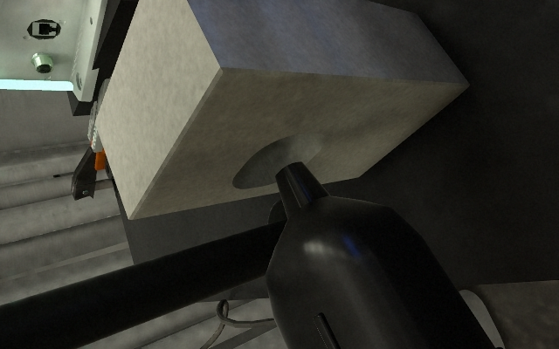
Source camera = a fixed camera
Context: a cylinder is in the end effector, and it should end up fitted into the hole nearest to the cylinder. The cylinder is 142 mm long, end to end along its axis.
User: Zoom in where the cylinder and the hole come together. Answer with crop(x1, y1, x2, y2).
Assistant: crop(150, 29, 470, 349)
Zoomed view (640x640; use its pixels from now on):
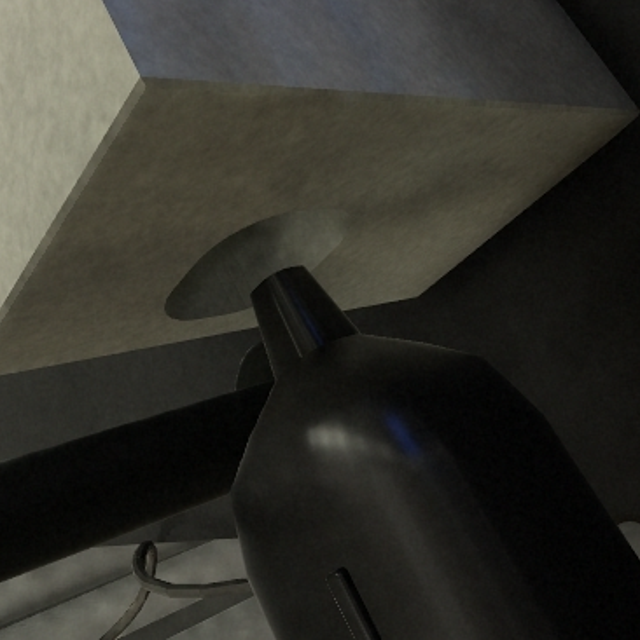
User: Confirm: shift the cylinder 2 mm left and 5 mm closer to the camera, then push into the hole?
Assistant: Not yet. That move goes the wrong way. Move the cylinder 2 mm left and 5 mm farther from the camera. Then push it straight in.
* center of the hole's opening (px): (258, 267)
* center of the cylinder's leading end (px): (277, 282)
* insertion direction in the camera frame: [-0.43, -0.84, 0.34]
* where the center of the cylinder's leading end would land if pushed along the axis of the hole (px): (262, 252)
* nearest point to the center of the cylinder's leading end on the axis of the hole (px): (273, 296)
